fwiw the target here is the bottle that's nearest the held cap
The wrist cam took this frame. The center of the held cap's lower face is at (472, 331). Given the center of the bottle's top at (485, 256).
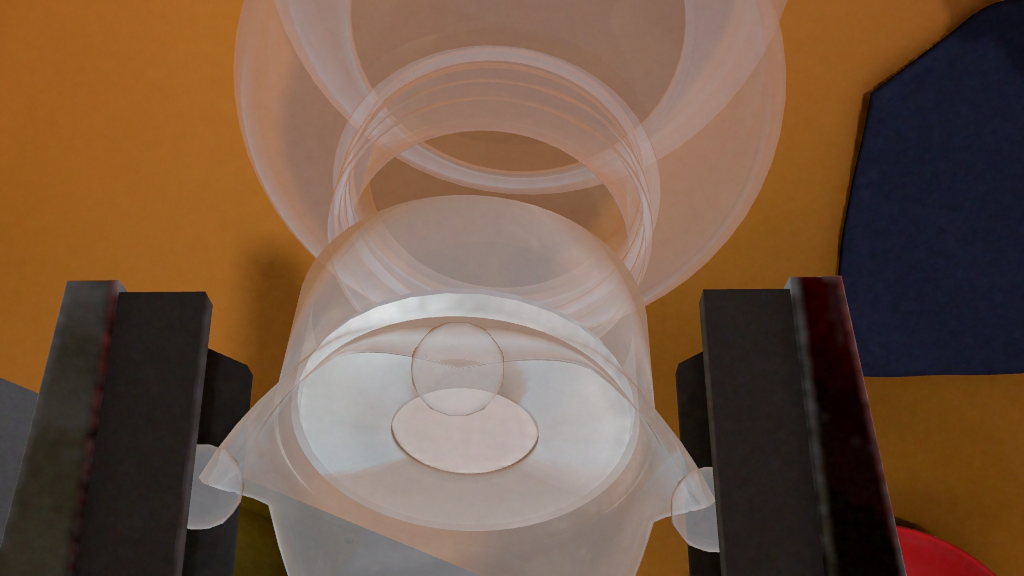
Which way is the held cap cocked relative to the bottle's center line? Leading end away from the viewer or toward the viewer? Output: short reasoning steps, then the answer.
If it were straight, the held cap would be seen about 40° from end-on
It's seen about 45° from end-on
Its rear end leans 45 - 40 = 5° away from the viewer, so its leading end points toward the viewer
Answer: toward
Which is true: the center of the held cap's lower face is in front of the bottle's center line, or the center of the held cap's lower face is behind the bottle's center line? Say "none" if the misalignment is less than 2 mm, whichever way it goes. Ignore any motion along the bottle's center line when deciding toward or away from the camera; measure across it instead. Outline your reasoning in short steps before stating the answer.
Leading end at (472, 331), bottle at (485, 256)
Gap along the axis ≈ 9.1 mm
Pushed straight on, it lands at (479, 282)
Its miss has a component of 26.1 px away from the viewer
Scale that way ≈ 6.9 px/mm
Offset = 26.1 / 6.9 = 3.8 mm
Answer: behind
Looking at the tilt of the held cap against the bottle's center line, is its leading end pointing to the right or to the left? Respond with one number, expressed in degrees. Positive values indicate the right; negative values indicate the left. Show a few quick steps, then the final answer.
Leading end at (472, 331)
30 mm back along its center line: (455, 560)
If it were straight, that would be at (443, 543)
The difference has a component of 13.9 px to the right
At about 11.0 px/mm, that's 13.9 / 11.0 = 1.3 mm
Its rear end leans asin(1.3 / 30) = 2° that way, so its leading end points to the left
Answer: -2
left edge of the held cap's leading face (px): (297, 314)
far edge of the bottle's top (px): (469, 375)
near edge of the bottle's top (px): (504, 116)
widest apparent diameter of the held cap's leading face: 349 px
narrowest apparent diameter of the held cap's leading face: 250 px
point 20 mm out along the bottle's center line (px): (470, 372)
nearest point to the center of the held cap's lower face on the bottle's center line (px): (479, 305)
